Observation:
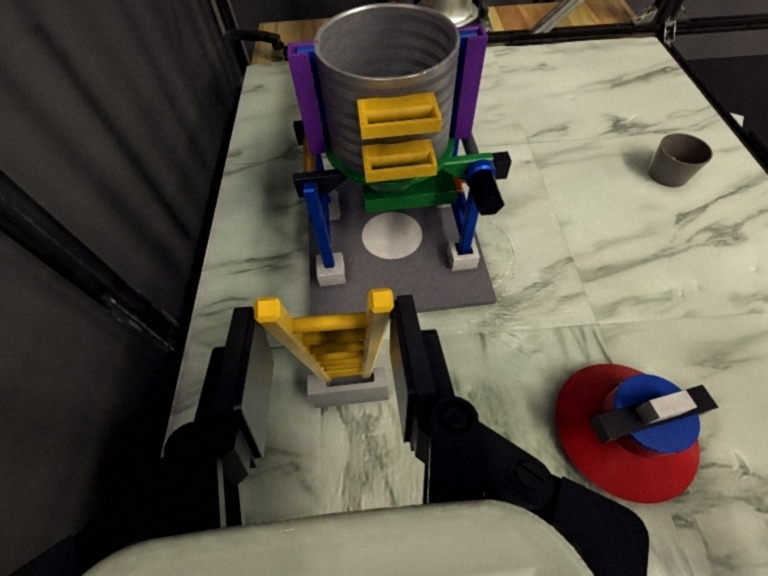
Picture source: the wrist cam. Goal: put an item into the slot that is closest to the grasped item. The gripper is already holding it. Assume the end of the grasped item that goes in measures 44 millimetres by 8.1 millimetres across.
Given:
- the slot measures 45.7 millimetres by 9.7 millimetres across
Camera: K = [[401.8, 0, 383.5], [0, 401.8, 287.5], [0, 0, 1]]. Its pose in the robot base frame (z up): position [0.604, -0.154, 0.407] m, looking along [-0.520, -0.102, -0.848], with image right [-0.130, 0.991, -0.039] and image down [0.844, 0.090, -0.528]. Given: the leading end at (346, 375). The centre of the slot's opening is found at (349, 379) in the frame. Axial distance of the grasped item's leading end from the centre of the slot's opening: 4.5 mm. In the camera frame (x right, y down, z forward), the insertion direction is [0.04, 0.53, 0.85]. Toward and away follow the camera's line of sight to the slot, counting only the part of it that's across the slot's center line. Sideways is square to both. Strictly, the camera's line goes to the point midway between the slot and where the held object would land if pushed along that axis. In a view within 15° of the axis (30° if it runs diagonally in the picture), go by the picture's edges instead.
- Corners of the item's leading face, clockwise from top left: (322, 373), (369, 369), (370, 377), (322, 382)
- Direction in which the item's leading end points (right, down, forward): [-0.06, 0.30, 0.95]
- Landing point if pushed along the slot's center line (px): (347, 377)
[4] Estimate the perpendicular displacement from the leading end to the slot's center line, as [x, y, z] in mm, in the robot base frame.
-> [1.6, 3.1, 0.0]
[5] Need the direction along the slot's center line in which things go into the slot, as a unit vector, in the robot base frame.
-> [0.00, 0.00, -1.00]
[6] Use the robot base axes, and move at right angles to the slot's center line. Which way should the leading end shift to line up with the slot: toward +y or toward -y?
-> +y
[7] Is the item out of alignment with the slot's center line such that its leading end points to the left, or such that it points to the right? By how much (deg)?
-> 0°
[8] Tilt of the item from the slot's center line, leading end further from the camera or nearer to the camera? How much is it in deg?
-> Further, 16°
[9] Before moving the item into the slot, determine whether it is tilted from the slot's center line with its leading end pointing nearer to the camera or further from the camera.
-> Further
